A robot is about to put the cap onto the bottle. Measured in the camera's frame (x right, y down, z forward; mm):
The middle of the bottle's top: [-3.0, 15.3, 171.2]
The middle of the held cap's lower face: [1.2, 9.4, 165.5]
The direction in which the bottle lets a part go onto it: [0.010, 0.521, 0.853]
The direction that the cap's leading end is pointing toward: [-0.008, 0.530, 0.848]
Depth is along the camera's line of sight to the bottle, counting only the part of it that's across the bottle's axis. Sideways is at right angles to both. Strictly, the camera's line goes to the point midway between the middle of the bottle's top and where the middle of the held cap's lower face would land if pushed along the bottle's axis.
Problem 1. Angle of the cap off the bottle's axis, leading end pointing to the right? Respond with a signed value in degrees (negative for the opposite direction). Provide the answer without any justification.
-1.1
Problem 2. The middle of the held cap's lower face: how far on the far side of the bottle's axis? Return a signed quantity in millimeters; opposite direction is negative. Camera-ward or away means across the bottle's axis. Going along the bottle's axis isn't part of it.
2.0
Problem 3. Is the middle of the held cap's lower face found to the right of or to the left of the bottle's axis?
right
